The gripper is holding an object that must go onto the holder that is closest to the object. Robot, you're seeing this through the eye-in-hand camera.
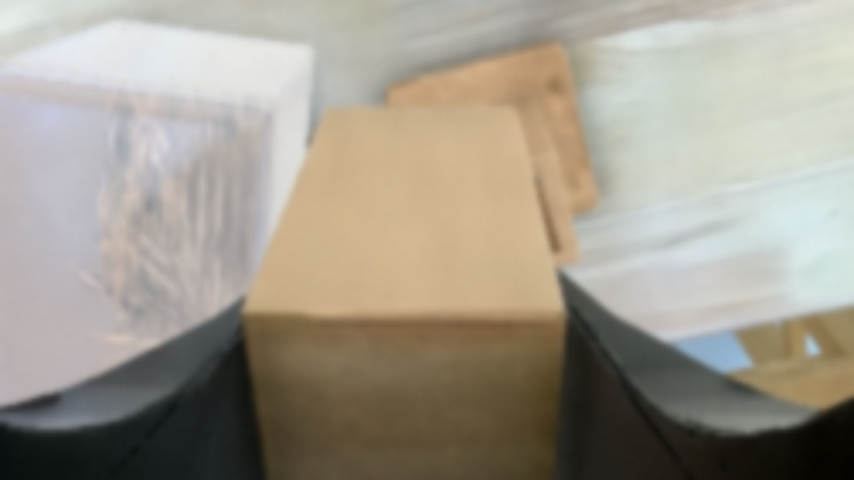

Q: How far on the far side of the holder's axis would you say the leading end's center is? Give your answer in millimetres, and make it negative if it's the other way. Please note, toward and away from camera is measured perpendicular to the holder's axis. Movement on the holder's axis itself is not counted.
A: -12.7
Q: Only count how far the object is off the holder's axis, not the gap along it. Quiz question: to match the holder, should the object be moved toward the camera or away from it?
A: Away from it
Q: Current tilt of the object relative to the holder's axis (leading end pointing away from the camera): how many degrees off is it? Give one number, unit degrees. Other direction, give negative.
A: -3
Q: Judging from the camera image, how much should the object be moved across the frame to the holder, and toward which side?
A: 19.4 mm toward the right
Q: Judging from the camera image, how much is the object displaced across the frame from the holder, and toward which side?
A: 19.4 mm toward the left
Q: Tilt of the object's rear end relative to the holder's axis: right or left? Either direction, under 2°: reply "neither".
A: neither
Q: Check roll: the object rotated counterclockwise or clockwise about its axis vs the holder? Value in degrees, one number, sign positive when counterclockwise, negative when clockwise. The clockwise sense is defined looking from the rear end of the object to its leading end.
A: -15
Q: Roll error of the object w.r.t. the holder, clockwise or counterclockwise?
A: Clockwise
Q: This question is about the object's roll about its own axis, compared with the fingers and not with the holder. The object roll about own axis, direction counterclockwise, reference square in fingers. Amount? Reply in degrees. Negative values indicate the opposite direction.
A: 1
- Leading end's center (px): x=422, y=193
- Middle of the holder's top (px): x=506, y=224
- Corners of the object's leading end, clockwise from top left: x=323, y=106, x=517, y=104, x=511, y=272, x=337, y=273
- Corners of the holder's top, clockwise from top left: x=426, y=183, x=556, y=149, x=583, y=263, x=460, y=292
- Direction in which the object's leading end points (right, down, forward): [0.02, -0.43, 0.90]
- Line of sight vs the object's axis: 26°
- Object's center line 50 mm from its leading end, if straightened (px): x=414, y=306
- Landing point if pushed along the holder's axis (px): x=423, y=181
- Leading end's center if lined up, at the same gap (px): x=508, y=237
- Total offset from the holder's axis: 23.2 mm
